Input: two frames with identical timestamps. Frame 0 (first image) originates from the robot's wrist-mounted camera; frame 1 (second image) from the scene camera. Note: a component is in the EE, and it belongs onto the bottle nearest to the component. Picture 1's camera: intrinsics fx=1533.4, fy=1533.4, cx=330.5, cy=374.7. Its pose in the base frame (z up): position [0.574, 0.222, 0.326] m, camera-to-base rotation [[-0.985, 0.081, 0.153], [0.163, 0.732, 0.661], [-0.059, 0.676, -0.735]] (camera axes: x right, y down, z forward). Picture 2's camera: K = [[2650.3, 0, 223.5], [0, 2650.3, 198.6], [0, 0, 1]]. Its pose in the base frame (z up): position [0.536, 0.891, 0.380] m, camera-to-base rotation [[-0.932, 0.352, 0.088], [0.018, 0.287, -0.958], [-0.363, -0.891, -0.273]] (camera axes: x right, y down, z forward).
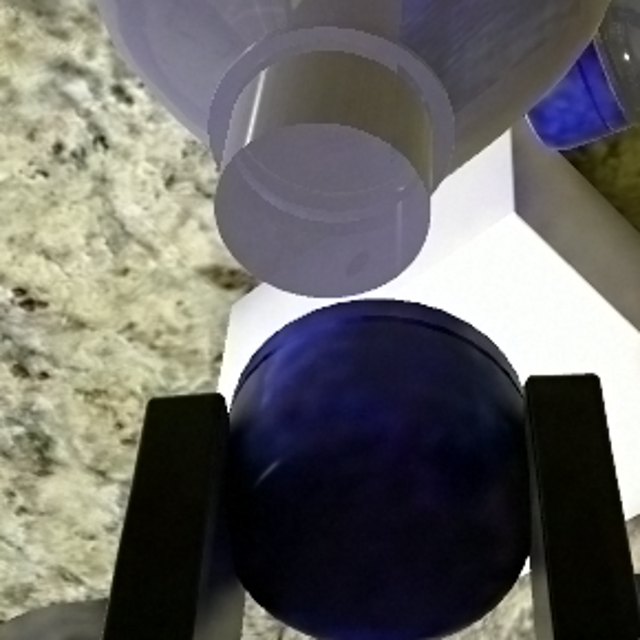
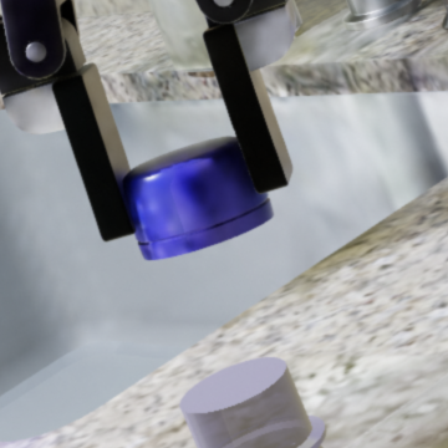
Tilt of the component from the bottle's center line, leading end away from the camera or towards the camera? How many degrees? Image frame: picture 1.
Away, 9°

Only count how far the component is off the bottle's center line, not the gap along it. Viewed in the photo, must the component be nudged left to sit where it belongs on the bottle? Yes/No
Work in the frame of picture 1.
Yes

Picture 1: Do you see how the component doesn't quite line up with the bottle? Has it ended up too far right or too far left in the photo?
It's ended up too far right.
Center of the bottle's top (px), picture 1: (322, 215)
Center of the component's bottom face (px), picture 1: (378, 425)
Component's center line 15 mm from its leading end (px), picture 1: (377, 518)
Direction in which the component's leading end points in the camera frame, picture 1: [0.04, -0.56, 0.83]
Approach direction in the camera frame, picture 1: [0.06, -0.68, 0.73]
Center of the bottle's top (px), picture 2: (232, 384)
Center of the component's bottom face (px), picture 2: (208, 235)
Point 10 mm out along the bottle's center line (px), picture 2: (216, 345)
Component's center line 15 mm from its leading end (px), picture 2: (187, 172)
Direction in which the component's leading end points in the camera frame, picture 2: [0.32, 0.94, 0.14]
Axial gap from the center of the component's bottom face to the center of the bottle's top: 35 mm
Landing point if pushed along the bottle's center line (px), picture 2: (265, 374)
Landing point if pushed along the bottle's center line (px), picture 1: (389, 218)

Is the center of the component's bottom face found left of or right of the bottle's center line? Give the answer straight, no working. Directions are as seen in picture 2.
Right
